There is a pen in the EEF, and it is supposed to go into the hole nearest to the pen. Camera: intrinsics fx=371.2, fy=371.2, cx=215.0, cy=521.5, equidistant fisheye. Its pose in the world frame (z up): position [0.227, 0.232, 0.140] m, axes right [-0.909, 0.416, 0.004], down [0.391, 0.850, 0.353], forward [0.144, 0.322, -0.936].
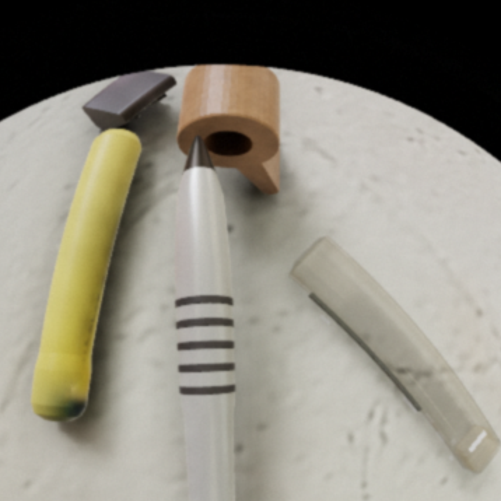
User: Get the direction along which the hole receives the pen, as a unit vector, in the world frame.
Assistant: [-0.46, -0.89, 0.00]
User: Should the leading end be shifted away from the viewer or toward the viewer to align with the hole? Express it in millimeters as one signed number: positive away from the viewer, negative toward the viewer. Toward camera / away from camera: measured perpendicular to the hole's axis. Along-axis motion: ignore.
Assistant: 4.6
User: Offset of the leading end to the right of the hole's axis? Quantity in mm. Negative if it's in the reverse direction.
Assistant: -6.0
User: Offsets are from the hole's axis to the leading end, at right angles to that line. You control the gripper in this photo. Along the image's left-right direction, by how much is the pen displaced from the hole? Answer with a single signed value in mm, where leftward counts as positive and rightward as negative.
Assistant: +6.0 mm
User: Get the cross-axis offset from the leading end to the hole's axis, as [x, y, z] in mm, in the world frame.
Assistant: [-5.1, 2.7, -4.8]
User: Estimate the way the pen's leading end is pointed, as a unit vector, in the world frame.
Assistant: [-0.38, -0.92, 0.09]
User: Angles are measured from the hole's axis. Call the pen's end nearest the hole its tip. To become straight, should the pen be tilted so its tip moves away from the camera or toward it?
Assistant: It should be tilted so its tip moves away from the camera.
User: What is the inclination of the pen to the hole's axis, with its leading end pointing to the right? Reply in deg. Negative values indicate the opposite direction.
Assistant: -5
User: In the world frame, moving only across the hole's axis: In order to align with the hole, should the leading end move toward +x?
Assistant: No
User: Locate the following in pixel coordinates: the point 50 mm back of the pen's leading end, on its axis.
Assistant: [206, 372]
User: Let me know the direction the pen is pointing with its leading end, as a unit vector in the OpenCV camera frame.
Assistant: [-0.03, -0.90, -0.43]
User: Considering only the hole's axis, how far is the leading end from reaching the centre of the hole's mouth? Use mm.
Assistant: 1.6 mm
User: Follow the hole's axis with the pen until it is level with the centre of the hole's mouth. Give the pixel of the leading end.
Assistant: [198, 130]
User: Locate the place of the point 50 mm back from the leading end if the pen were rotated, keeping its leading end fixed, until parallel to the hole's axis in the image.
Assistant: [180, 372]
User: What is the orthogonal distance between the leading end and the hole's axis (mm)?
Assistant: 7.5 mm
